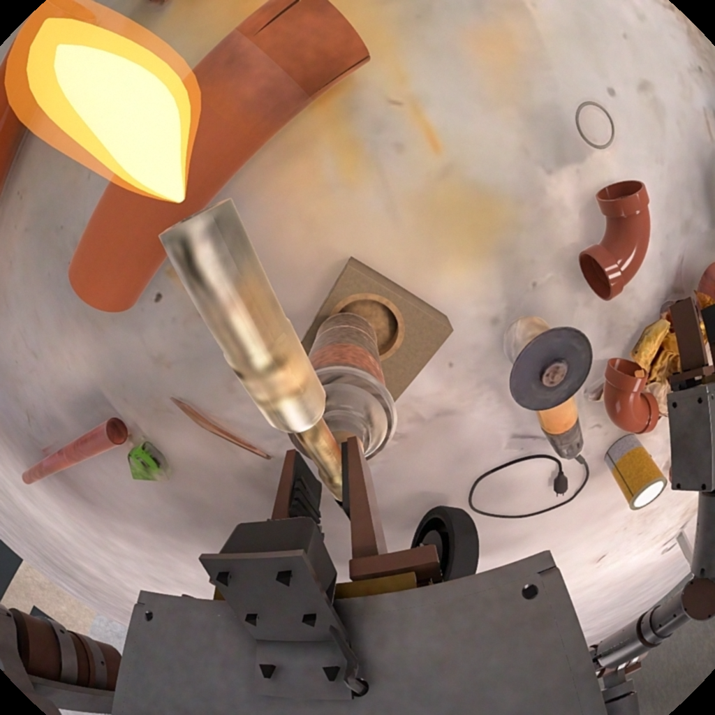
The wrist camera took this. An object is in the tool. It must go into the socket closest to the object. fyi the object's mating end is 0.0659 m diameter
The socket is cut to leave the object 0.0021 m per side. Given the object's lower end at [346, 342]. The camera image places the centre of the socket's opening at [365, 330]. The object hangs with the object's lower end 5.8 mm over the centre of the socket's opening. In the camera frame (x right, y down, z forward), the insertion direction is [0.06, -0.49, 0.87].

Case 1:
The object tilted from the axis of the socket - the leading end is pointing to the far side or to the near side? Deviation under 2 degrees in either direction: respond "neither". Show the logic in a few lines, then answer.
If it were straight, the object would be seen about 27° from end-on
It's seen about 17° from end-on
Its rear end leans 27 - 17 = 10° to the near side, so its leading end points to the far side
Answer: Far side
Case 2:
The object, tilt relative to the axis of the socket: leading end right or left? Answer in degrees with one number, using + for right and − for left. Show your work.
Leading end at [346, 342]
50 mm back along its center line: [344, 357]
If it were straight, that would be at [341, 366]
The difference has a component of 2.0 px right
At about 1.06 px/mm, that's 2.0 / 1.06 = 1.9 mm
Its rear end leans asin(1.9 / 50) = 2° that way, so its leading end points left
Answer: -2
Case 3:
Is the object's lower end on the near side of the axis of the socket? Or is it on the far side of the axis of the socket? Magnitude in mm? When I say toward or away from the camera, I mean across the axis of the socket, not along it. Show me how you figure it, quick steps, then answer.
Leading end at [346, 342], socket at [365, 330]
Gap along the axis ≈ 5.8 mm
Pushed straight in, it lands at [346, 339]
Its miss has a component of 12.5 px to the far side
Scale that way ≈ 0.83 px/mm
Offset = 12.5 / 0.83 = 15.1 mm
Answer: 15.1 mm to the far side
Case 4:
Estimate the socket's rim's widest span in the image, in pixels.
65
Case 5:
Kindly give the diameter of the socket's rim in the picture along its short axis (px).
59
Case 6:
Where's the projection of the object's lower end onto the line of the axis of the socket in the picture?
[365, 332]
